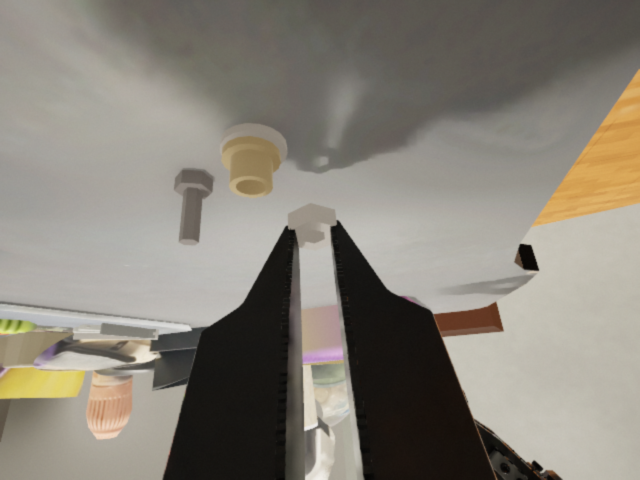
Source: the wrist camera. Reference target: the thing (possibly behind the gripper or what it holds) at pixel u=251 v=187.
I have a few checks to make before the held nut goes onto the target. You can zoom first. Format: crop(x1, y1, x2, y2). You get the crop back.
crop(160, 70, 430, 340)
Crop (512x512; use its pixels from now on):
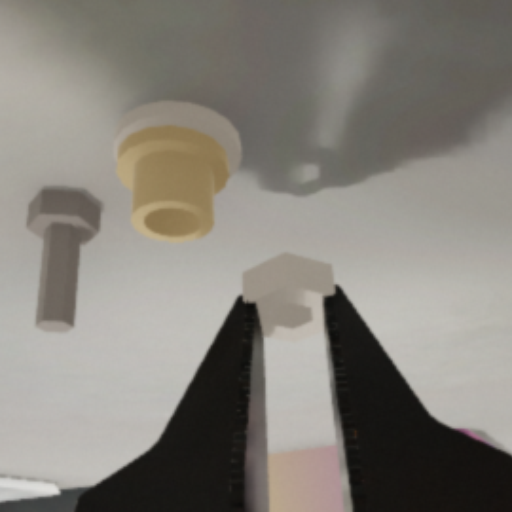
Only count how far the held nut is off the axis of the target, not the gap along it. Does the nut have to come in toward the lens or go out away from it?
in
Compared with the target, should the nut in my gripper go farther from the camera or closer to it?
It should go closer to the camera.
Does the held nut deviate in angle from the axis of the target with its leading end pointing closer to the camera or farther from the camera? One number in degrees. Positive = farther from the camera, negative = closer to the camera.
12
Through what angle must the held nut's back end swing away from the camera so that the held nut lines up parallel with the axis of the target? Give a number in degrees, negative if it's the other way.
12
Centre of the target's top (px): (173, 222)
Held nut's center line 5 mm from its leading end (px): (291, 316)
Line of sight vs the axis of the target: 60°
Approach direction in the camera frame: [-0.06, -0.93, 0.35]
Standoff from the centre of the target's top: 6 mm
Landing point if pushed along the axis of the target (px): (286, 241)
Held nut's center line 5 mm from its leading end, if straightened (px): (291, 320)
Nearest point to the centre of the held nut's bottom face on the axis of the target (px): (172, 268)
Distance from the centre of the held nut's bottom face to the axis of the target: 15 mm
